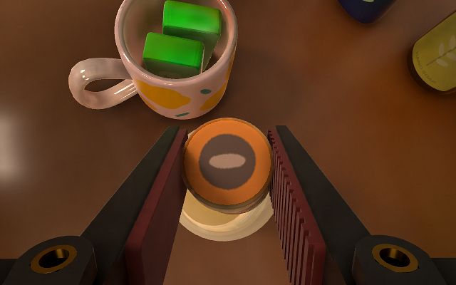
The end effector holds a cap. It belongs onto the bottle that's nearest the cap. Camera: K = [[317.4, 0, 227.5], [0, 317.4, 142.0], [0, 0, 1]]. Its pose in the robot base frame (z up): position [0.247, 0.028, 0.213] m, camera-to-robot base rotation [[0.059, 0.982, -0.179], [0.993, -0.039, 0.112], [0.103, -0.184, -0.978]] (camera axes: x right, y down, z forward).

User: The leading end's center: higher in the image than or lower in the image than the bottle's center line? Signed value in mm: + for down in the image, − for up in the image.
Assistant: 0
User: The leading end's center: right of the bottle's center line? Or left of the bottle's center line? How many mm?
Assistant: Left, 4 mm
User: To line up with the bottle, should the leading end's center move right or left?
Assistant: Right
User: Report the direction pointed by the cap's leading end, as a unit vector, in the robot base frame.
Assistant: [0.09, 0.11, -0.99]
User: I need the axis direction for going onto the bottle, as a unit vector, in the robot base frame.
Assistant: [0.00, 0.00, -1.00]
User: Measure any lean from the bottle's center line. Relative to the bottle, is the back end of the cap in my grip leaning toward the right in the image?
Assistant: No
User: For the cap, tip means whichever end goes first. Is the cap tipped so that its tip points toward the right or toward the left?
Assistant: Its tip points toward the right.
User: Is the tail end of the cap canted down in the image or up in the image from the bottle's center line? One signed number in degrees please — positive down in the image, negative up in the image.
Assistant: -5
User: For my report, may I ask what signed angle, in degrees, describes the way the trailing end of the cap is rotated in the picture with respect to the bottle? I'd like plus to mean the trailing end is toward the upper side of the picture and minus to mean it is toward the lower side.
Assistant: +5°
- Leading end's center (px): (227, 168)
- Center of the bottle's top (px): (234, 172)
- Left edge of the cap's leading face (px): (184, 169)
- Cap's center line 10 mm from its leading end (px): (227, 163)
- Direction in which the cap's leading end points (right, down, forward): [0.01, 0.27, 0.96]
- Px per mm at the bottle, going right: 2.4
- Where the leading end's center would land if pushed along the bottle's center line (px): (224, 171)
